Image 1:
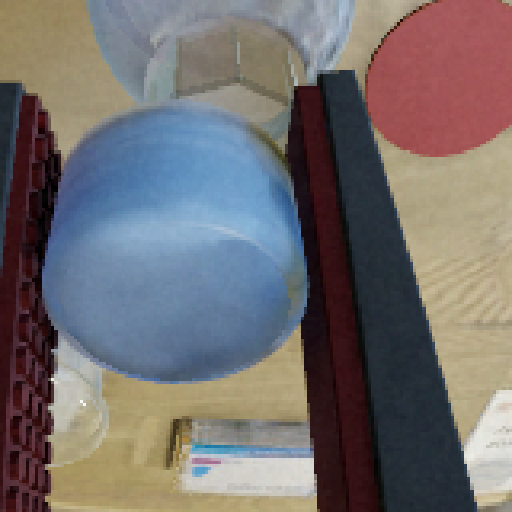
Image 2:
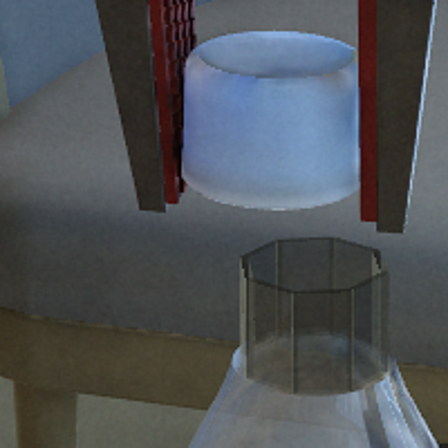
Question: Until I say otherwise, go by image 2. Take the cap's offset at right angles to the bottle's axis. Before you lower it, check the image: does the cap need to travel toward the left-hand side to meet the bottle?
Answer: No
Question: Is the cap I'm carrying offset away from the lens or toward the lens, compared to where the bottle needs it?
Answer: It's offset away from the lens.
